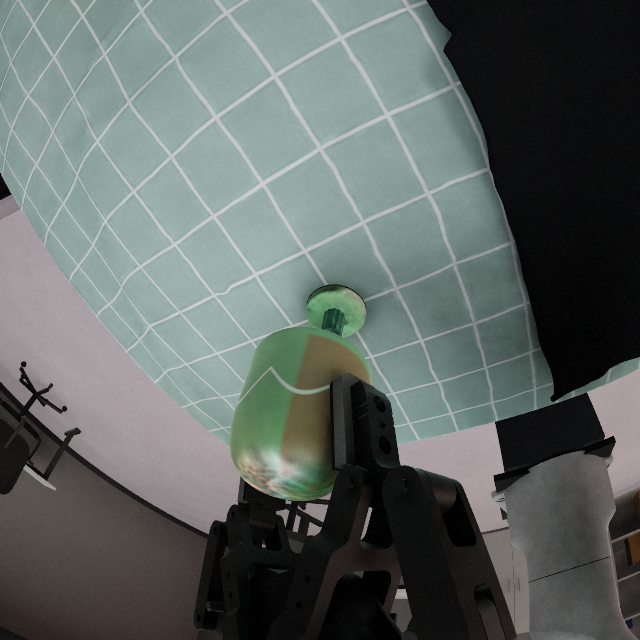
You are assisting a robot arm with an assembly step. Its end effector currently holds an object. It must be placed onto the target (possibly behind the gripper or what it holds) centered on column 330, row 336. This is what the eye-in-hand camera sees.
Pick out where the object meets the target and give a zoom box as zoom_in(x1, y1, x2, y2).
zoom_in(220, 300, 420, 500)
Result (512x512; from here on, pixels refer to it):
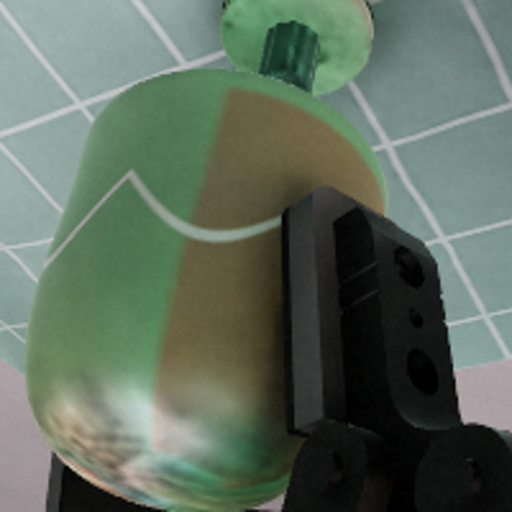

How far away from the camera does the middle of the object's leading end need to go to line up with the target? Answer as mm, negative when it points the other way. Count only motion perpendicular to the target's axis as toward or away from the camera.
3.4

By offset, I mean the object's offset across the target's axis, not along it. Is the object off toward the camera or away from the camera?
toward the camera

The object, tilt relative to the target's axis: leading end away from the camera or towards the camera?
Away

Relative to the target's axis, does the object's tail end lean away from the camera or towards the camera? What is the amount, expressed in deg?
3° towards
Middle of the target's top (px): (281, 94)
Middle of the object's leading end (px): (232, 191)
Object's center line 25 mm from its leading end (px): (207, 290)
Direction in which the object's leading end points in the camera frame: [0.15, -0.57, 0.81]

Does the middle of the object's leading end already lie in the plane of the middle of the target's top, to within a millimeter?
No
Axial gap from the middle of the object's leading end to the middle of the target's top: 34.8 mm
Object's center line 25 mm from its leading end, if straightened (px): (206, 294)
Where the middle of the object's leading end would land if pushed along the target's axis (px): (260, 77)
